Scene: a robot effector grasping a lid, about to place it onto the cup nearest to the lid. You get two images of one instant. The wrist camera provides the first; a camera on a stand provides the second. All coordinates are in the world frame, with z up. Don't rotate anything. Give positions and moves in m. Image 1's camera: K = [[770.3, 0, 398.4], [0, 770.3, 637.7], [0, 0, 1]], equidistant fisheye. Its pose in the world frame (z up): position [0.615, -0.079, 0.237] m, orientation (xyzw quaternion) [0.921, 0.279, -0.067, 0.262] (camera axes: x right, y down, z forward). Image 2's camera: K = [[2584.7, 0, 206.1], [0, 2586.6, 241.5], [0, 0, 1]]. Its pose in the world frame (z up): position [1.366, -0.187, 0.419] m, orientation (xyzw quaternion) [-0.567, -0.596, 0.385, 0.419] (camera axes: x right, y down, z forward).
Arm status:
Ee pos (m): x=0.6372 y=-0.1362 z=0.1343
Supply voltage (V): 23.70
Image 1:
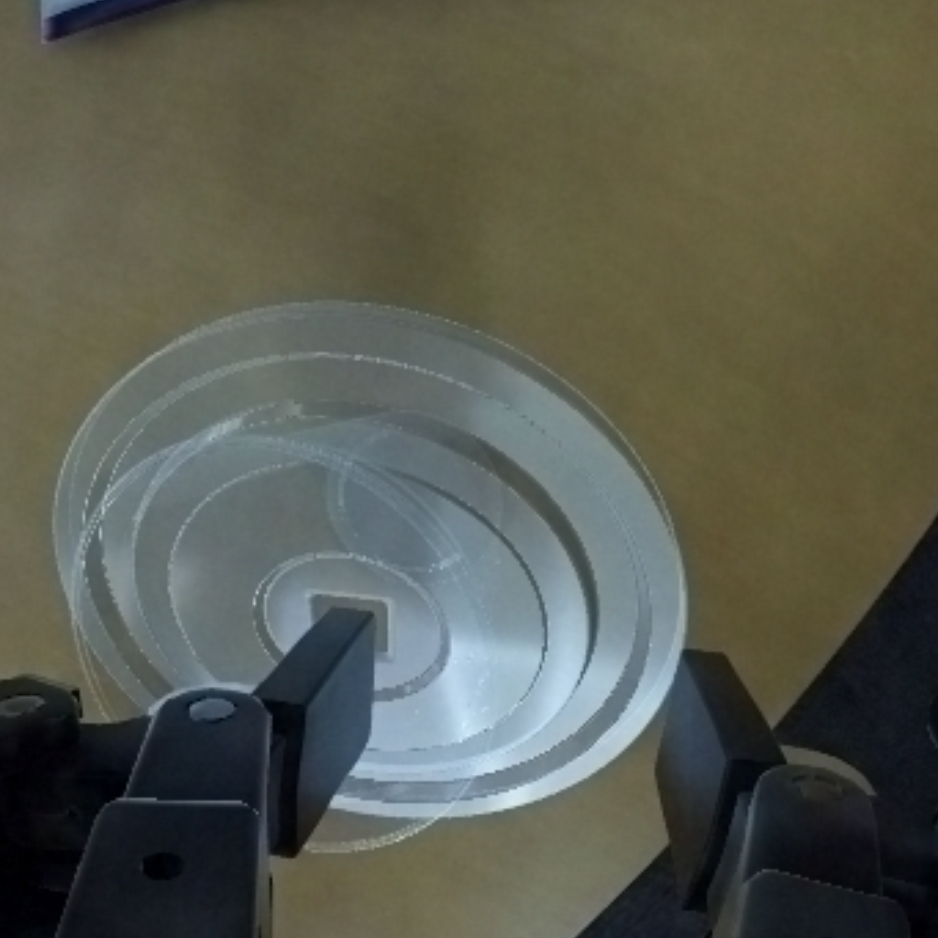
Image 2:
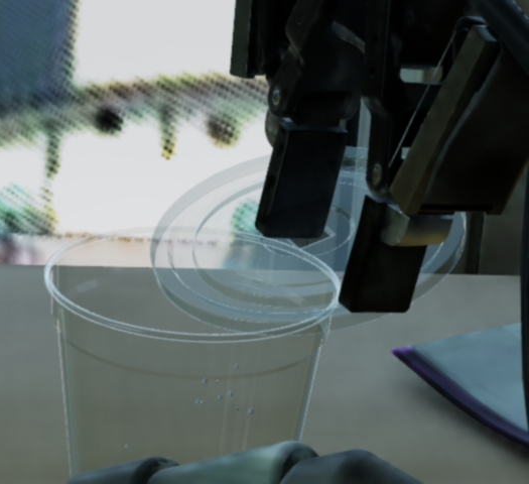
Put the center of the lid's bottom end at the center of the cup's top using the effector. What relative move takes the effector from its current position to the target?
x=-0.0108 y=-0.0351 z=-0.0180

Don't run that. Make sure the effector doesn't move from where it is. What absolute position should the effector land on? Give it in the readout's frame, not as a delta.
x=0.6372 y=-0.1362 z=0.1343
